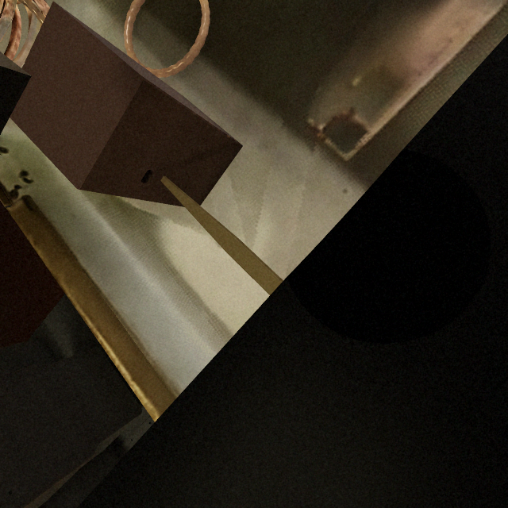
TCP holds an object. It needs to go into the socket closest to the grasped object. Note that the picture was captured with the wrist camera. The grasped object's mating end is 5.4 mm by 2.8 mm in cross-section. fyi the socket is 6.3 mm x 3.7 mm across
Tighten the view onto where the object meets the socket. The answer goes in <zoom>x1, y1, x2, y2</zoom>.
<zoom>120, 140, 220, 240</zoom>
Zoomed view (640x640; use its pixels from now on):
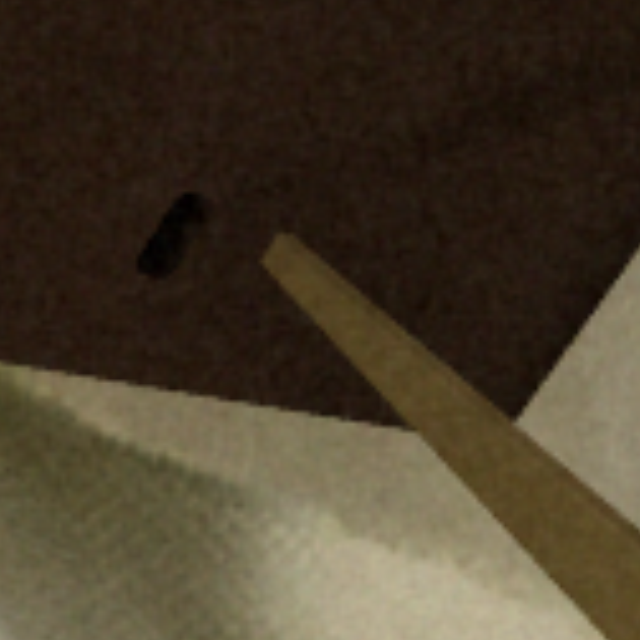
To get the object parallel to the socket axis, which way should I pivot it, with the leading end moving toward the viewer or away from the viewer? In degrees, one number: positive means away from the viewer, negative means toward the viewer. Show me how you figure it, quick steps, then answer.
If it were straight, the object would be seen about 56° from end-on
It's seen about 57° from end-on
Its back end leans 57 - 56 = 1° away from the viewer, so its leading end points toward the viewer
Final answer: +1
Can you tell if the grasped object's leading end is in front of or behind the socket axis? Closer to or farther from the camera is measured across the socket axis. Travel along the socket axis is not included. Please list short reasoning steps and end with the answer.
Leading end at (277, 249), socket at (175, 235)
Gap along the axis ≈ 4.0 mm
Pushed straight in, it lands at (238, 212)
Its miss has a component of 28.7 px away from the viewer
Scale that way ≈ 9.63 px/mm
Offset = 28.7 / 9.63 = 3.0 mm
Final answer: behind
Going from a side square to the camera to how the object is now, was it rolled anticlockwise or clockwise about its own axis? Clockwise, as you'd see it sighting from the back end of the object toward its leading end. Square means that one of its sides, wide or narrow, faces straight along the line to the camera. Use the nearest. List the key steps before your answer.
Across its leading end, its midline runs from (267, 265) to (287, 233)
Square to the camera, that would run from (263, 263) to (291, 235)
So it's rolled about 19° anticlockwise
Final answer: anticlockwise
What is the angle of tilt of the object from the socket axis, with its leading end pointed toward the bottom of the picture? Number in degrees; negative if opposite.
0
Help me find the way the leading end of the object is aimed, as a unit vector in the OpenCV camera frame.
[-0.71, -0.67, 0.23]
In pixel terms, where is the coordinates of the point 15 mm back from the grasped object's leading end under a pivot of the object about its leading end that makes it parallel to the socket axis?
(429, 392)
